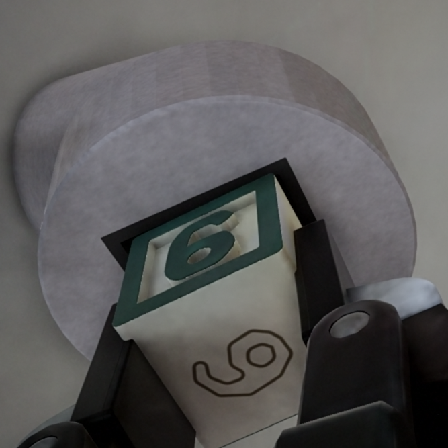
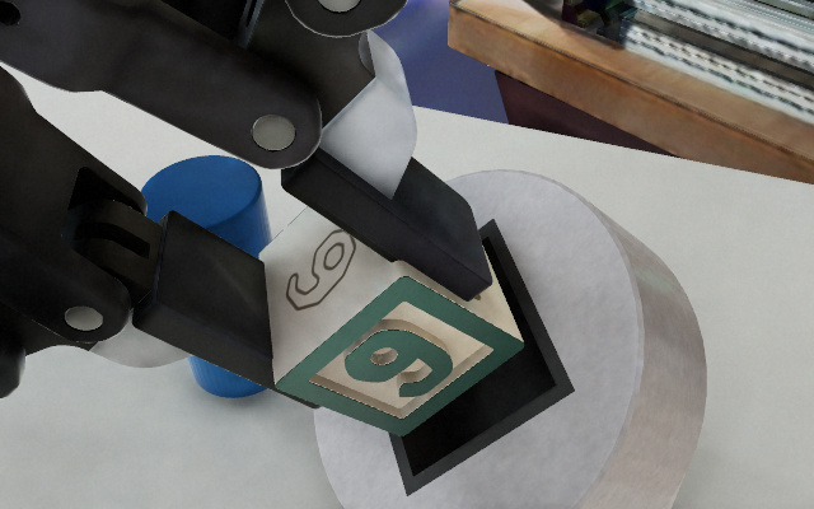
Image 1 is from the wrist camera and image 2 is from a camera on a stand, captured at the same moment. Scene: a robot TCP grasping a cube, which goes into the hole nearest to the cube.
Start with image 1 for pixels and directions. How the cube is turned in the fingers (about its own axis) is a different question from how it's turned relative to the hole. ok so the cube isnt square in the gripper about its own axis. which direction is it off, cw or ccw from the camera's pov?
ccw

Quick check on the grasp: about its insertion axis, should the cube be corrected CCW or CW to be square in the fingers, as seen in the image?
CW

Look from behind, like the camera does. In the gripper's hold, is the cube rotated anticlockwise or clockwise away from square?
It's rotated anticlockwise by 2 degrees.

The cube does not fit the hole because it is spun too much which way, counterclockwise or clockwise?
counterclockwise

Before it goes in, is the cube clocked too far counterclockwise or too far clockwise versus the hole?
counterclockwise

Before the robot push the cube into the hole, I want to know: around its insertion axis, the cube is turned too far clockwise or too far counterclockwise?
Too far counterclockwise

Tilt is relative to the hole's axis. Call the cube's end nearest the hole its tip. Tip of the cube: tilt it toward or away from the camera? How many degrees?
Toward, 7°

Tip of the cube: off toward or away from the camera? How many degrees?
Away, 7°

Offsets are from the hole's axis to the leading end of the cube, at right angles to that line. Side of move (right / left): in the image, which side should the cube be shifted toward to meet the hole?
Left

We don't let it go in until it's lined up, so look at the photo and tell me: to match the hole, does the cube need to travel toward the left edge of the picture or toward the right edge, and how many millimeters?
Toward the left edge, 0.8 mm

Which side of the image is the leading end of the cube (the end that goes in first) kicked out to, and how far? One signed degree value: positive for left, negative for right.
-3°

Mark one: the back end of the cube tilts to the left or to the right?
left

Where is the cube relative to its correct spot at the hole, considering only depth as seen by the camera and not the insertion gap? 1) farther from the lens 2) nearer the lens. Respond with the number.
2

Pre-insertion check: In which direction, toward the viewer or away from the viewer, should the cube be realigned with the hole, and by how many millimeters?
Away from the viewer, 3.9 mm

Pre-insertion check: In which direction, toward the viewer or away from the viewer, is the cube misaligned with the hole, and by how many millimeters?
Toward the viewer, 3.9 mm
